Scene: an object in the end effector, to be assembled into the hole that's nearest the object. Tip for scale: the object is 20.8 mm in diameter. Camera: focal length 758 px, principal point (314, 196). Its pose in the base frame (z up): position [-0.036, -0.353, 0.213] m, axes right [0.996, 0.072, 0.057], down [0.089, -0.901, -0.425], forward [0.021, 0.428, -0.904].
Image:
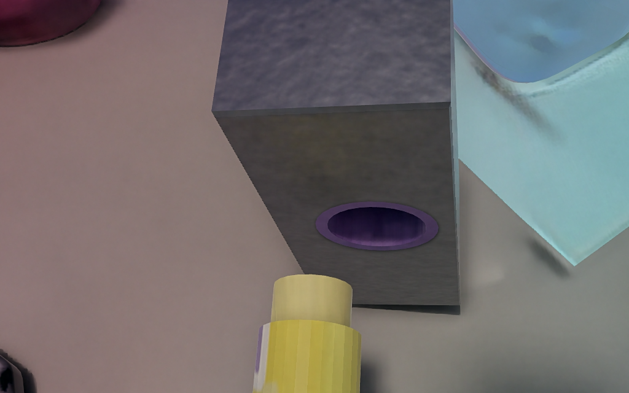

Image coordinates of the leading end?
(313, 287)
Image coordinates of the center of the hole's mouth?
(376, 227)
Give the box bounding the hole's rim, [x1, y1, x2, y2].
[327, 206, 426, 246]
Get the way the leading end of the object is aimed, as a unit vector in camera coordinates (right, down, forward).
[0.06, -0.90, 0.43]
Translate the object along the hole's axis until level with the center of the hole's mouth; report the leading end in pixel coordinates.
(318, 216)
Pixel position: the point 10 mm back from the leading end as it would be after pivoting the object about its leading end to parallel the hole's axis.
(309, 334)
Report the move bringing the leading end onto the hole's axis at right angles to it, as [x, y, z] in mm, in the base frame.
[13.0, 0.0, -3.5]
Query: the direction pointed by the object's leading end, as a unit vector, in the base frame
[-0.01, 1.00, 0.00]
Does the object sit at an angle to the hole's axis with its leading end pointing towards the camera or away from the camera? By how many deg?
0.1° away
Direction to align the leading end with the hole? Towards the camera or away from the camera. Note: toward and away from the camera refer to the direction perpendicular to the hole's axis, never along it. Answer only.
away
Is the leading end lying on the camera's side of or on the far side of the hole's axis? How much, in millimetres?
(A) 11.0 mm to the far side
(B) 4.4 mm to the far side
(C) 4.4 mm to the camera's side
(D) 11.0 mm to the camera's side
C
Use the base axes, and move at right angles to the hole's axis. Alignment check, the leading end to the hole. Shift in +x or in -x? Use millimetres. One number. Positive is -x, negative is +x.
-13.0
